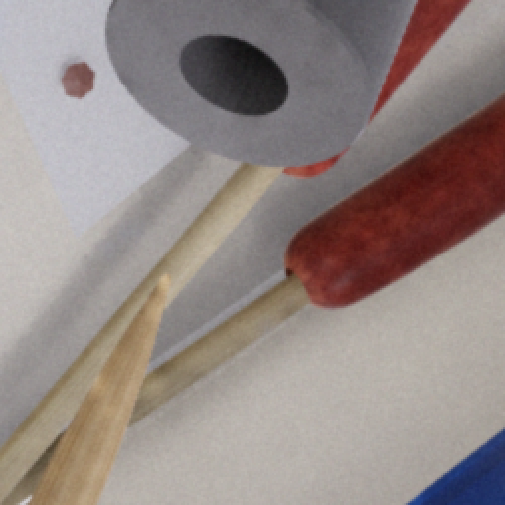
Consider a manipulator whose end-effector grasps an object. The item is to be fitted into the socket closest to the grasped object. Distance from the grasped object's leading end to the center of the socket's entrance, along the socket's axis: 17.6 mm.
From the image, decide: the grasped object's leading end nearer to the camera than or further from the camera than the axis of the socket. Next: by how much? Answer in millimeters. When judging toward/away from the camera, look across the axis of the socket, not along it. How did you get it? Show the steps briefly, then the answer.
Leading end at (170, 270), socket at (233, 76)
Gap along the axis ≈ 17.6 mm
Pushed straight in, it lands at (241, 115)
Its miss has a component of 31.5 px further from the camera
Scale that way ≈ 6.85 px/mm
Offset = 31.5 / 6.85 = 4.6 mm
Answer: further, 4.6 mm
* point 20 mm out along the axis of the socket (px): (147, 258)
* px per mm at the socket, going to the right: 11.5
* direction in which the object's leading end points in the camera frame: [0.38, -0.80, 0.46]
